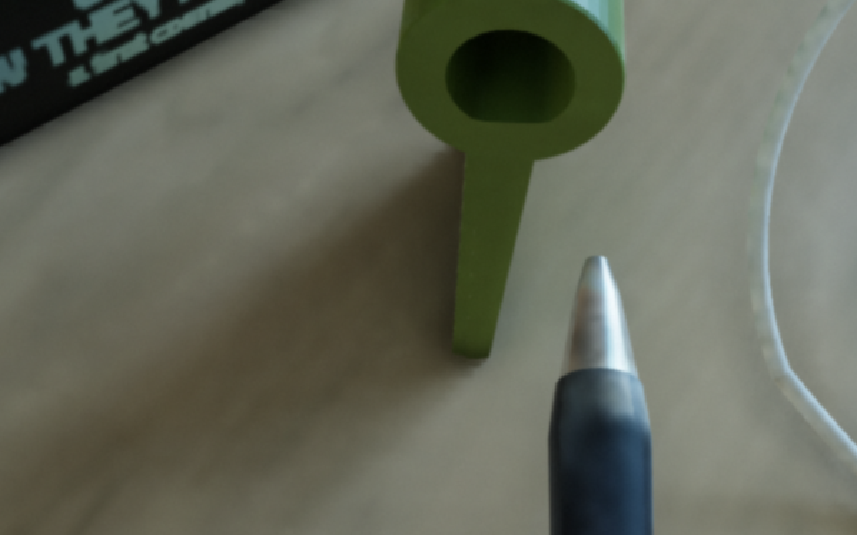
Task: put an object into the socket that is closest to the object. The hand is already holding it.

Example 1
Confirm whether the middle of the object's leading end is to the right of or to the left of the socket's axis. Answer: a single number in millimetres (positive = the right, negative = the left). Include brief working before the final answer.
Leading end at [596, 262], socket at [510, 81]
Gap along the axis ≈ 23.7 mm
Pushed straight in, it lands at [596, 117]
Its miss has a component of 86.3 px to the right
Scale that way ≈ 8.18 px/mm
Offset = 86.3 / 8.18 = 10.6 mm
=> +10.6

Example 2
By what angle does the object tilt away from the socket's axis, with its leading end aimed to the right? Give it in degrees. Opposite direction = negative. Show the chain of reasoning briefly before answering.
Leading end at [596, 262]
30 mm back along its center line: [596, 513]
If it were straight, that would be at [597, 497]
The difference has a component of 0.0 px to the left
At about 10.17 px/mm, that's 0.0 / 10.17 = 0.0 mm
Its tail end leans asin(0.0 / 30) = 0° that way
=> 0

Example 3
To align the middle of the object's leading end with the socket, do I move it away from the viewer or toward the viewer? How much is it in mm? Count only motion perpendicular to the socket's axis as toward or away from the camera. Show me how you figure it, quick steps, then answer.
Leading end at [596, 262], socket at [510, 81]
Gap along the axis ≈ 23.7 mm
Pushed straight in, it lands at [596, 117]
Its miss has a component of 31.9 px away from the viewer
Scale that way ≈ 6.12 px/mm
Offset = 31.9 / 6.12 = 5.2 mm
=> Toward, 5.2 mm

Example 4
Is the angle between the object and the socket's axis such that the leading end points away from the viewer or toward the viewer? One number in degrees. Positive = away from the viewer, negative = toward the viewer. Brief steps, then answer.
If it were straight, the object would be seen about 50° from end-on
It's seen about 56° from end-on
Its tail end leans 56 - 50 = 6° away from the viewer, so its leading end points toward the viewer
=> -6
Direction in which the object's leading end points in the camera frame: [-0.01, -0.85, 0.53]
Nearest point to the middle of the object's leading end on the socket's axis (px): [502, 228]
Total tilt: 7°
